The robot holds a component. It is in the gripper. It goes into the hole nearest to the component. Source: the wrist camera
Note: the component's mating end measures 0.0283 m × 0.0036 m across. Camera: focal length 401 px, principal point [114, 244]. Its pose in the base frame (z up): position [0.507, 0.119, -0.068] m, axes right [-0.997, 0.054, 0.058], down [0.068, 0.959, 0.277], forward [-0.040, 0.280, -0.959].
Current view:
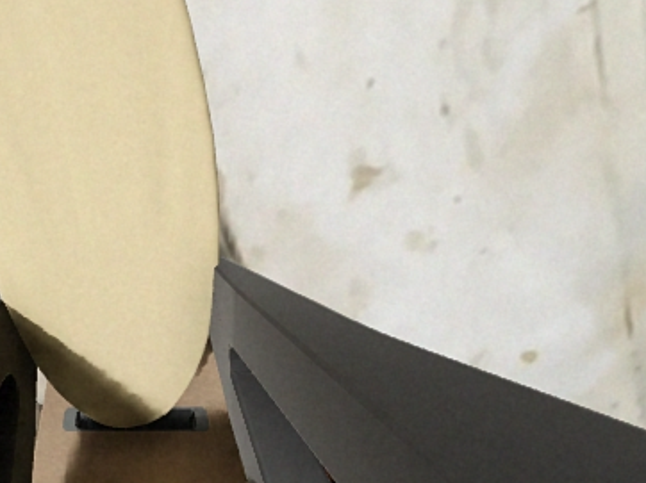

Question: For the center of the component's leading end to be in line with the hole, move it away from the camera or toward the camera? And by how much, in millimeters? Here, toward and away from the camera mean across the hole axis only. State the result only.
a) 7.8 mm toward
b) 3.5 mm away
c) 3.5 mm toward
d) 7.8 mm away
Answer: b
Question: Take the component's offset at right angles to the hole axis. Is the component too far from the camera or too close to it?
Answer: Too close to the camera, by 3.5 mm.
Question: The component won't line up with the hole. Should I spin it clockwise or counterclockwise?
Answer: Spin it 9° clockwise.
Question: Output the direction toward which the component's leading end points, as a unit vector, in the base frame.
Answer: [-0.09, 0.89, -0.45]
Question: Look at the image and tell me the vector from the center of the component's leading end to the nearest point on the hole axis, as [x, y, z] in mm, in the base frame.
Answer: [-0.2, -1.2, -3.3]
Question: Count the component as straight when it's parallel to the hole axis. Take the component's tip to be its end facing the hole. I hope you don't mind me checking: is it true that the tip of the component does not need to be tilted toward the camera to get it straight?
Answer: No
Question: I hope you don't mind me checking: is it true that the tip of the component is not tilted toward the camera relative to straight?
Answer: Yes
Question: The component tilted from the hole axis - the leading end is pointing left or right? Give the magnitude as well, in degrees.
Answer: Right, 4 deg
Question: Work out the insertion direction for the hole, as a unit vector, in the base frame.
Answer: [0.00, 0.94, -0.35]
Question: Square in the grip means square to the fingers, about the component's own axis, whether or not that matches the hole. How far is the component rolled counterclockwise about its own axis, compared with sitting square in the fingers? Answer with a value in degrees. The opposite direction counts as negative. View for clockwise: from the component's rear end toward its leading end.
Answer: 5
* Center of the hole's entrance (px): [135, 418]
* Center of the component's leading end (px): [136, 419]
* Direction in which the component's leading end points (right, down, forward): [0.11, 0.72, 0.68]
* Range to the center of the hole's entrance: 11.0 cm
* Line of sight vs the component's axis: 23 deg
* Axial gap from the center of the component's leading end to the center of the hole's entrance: 6.0 mm
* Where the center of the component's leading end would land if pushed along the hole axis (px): [136, 432]
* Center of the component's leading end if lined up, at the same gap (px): [135, 405]
